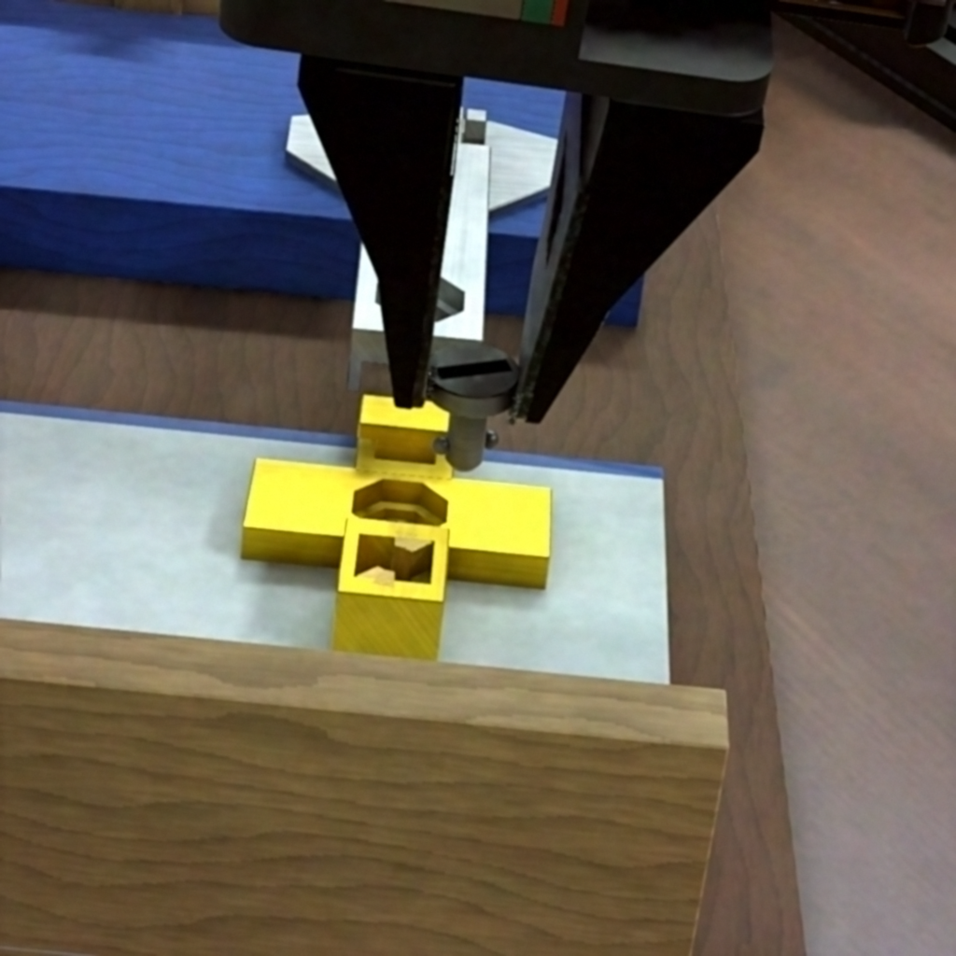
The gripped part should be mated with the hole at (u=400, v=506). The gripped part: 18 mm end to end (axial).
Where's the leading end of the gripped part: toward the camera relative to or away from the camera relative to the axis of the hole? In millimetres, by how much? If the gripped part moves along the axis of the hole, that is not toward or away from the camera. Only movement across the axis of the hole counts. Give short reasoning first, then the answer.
Lower end at (463, 465), hole at (400, 506)
Gap along the axis ≈ 9.9 mm
Pushed straight in, it lands at (457, 517)
Its miss has a component of 4.9 px toward the camera
Scale that way ≈ 3.51 px/mm
Offset = 4.9 / 3.51 = 1.4 mm
Answer: 1.4 mm toward

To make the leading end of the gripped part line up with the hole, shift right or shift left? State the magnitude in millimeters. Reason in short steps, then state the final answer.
Lower end at (463, 465), hole at (400, 506)
Gap along the axis ≈ 9.9 mm
Pushed straight in, it lands at (457, 517)
Its miss has a component of 58.0 px right
Scale that way ≈ 6.35 px/mm
Offset = 58.0 / 6.35 = 9.1 mm
Answer: 9.1 mm left

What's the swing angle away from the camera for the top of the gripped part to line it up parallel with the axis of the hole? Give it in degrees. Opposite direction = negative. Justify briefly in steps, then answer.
If it were straight, the gripped part would be seen about 57° from end-on
It's seen about 53° from end-on
Its top leans 57 - 53 = 4° toward the camera, so its lower end points away from the camera
Answer: +4
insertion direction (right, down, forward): [-0.10, 0.83, 0.54]
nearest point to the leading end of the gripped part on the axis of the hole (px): (405, 454)
